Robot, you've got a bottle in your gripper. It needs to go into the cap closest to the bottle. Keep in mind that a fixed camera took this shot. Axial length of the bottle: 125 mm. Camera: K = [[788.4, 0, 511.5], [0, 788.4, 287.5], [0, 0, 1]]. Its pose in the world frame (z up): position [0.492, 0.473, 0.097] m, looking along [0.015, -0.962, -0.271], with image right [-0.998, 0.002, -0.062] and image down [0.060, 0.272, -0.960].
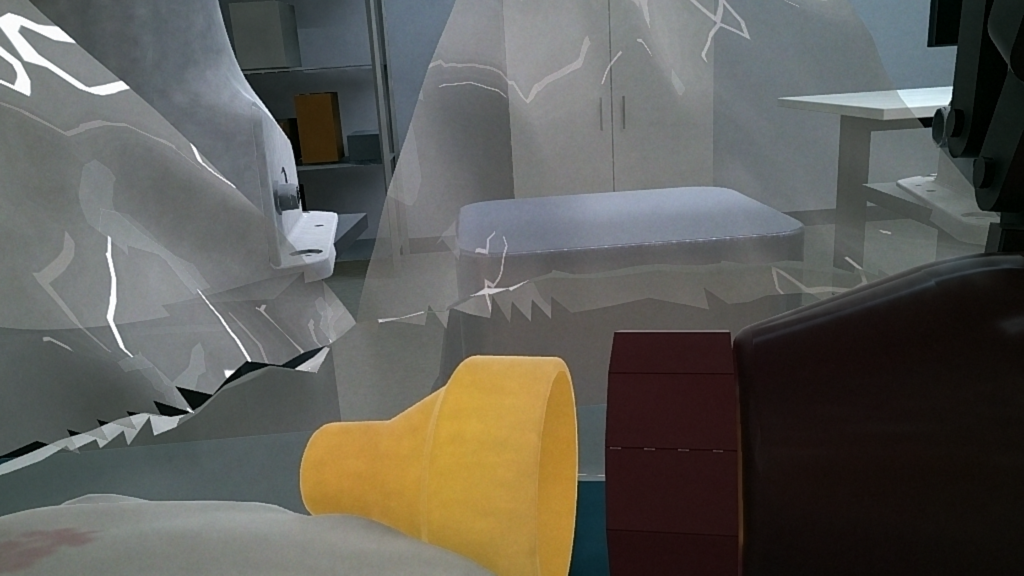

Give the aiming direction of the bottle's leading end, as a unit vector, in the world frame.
[0.98, -0.21, -0.01]

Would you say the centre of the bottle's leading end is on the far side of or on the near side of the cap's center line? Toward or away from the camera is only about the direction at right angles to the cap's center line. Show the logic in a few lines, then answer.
Leading end at (618, 459), cap at (559, 484)
Gap along the axis ≈ 12.1 mm
Pushed straight in, it lands at (534, 455)
Its miss has a component of 26.0 px to the near side
Scale that way ≈ 1.15 px/mm
Offset = 26.0 / 1.15 = 22.6 mm
So: Near side

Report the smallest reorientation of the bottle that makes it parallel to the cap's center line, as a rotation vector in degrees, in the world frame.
[0, -1, 0]

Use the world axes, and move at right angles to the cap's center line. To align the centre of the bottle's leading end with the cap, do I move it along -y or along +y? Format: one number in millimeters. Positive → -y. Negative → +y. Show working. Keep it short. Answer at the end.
Move toward the bottom of the picture ≈ 4.1 mm, along [0.11, 0.48, -0.87]
Move to the far side ≈ 22.6 mm, along [-0.19, -0.85, -0.49]
y: 4.1 × 0.48 + 22.6 × -0.85 = -17.2 mm
So: 17.2

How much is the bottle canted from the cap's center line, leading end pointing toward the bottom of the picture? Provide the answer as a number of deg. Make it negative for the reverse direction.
1

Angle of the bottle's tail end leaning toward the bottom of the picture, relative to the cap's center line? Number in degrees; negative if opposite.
-1

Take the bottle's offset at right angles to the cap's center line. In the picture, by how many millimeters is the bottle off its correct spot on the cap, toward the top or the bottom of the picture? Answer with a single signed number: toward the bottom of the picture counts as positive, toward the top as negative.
-4.1 mm

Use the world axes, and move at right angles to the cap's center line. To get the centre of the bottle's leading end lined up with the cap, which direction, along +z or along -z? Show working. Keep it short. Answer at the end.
Move toward the bottom of the picture ≈ 4.1 mm, along [0.11, 0.48, -0.87]
Move to the far side ≈ 22.6 mm, along [-0.19, -0.85, -0.49]
z: 4.1 × -0.87 + 22.6 × -0.49 = -14.6 mm
So: -z

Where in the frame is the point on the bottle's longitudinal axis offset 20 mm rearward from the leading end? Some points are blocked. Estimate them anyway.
(768, 465)

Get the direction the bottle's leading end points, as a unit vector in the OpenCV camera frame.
[-0.97, 0.01, 0.23]

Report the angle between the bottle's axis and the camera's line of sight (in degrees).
85

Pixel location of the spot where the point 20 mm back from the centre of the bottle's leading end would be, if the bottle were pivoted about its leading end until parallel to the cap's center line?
(768, 467)
